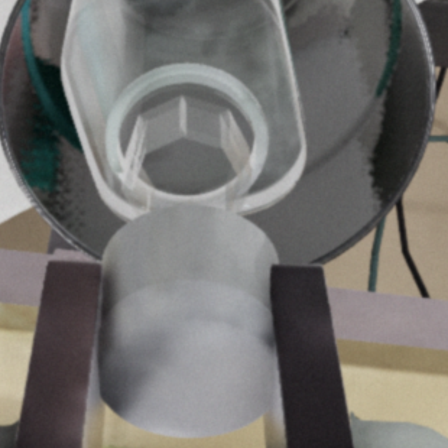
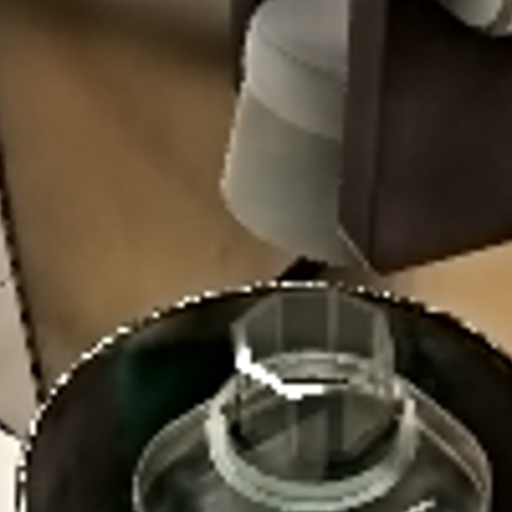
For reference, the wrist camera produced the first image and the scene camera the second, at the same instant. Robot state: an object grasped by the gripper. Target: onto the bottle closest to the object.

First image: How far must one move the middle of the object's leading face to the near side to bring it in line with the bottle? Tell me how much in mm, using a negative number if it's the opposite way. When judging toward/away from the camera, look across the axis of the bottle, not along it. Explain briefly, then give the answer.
The first image: leading end at [190, 268], bottle at [186, 186]
The second image: leading end at [334, 203], bottle at [312, 338]
Let g be the gap along the axis, d the offset away from the first image's camera, and s the offset to the right in the first image
s ≈ 0.4 mm
In the first image it looks 10.6 mm out along the axis: 0.49 g + 0.87 d = 10.6
In the second image it looks 13.5 mm out along the axis: 0.75 g + 0.28 d + 0.6 s = 13.5
Solving: g = 16.6 mm, d = 2.8 mm
=> 2.8
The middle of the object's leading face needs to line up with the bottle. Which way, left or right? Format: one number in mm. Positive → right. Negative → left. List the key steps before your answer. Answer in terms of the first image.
Leading end at [190, 268], bottle at [186, 186]
Gap along the axis ≈ 16.7 mm
Pushed straight on, it lands at [189, 204]
Its miss has a component of 2.8 px right
Scale that way ≈ 7.1 px/mm
Offset = 2.8 / 7.1 = 0.4 mm
=> -0.4
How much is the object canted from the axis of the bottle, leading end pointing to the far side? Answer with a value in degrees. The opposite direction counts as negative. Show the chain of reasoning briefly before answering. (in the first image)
If it were straight, the object would be seen about 33° from end-on
It's seen about 46° from end-on
Its tail end leans 46 - 33 = 13° to the far side, so its leading end points to the near side
=> -13
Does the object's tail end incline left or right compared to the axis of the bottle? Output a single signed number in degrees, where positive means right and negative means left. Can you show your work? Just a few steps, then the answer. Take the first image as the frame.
Leading end at [190, 268]
10 mm back along its center line: [190, 326]
If it were straight, that would be at [190, 313]
The difference has a component of 0.6 px left
At about 8.06 px/mm, that's 0.6 / 8.06 = 0.1 mm
Its tail end leans asin(0.1 / 10) = 1° that way, so its leading end points right
=> -1
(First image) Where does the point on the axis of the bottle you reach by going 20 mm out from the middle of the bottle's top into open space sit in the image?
[187, 264]
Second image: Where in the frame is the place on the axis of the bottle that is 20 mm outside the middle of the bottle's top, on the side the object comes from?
[310, 185]
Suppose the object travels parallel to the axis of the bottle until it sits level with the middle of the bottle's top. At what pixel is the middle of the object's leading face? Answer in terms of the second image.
[334, 328]
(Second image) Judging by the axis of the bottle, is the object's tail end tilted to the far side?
Yes
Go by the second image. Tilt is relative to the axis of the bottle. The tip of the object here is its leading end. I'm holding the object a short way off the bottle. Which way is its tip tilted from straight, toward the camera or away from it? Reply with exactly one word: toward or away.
toward
